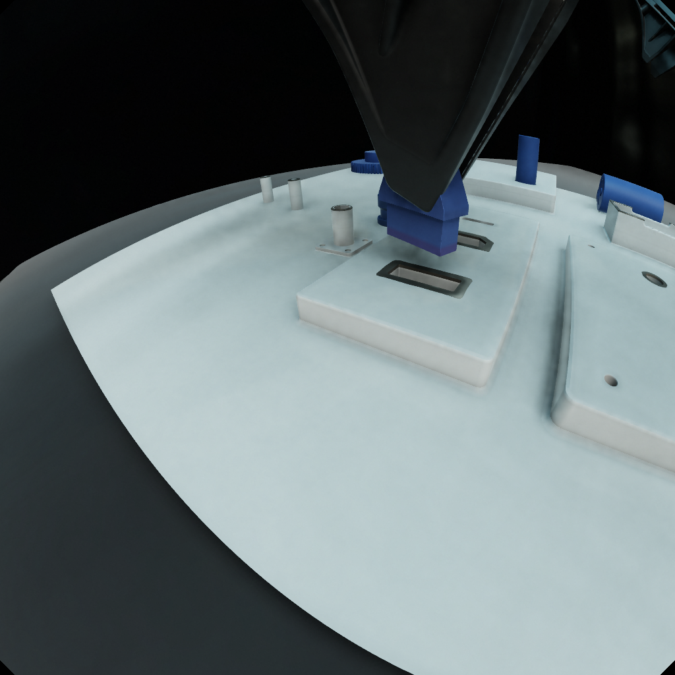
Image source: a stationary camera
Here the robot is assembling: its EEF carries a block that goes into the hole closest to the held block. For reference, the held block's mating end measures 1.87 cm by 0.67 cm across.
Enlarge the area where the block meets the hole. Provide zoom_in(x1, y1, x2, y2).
zoom_in(340, 160, 480, 300)
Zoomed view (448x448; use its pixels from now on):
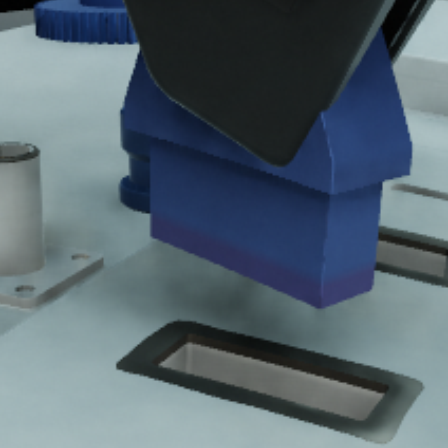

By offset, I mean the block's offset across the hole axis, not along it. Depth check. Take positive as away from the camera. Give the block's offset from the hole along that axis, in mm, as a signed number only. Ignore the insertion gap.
+1

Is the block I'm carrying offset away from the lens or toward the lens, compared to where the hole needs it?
It's offset away from the lens.
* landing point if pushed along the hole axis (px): (251, 366)
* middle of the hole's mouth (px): (269, 373)
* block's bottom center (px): (257, 261)

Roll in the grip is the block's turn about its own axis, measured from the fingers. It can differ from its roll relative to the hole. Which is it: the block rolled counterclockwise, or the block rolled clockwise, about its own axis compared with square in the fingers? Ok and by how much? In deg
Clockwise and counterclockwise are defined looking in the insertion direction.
clockwise, 19 degrees
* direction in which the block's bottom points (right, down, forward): [0.06, 0.78, 0.62]
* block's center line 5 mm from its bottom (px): (260, 203)

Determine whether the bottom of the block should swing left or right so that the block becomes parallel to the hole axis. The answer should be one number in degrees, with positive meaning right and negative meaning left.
1
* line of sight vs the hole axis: 64 degrees

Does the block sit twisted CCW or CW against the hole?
It sits twisted 19° CW.

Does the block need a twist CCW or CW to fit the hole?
It needs a 19° twist CCW.
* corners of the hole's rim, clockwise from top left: (147, 363), (187, 332), (391, 385), (364, 422)

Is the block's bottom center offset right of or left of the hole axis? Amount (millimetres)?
left, 2 mm

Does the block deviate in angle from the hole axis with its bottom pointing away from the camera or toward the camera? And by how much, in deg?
away, 1 degree

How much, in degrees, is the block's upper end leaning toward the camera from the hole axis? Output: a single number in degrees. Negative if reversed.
1
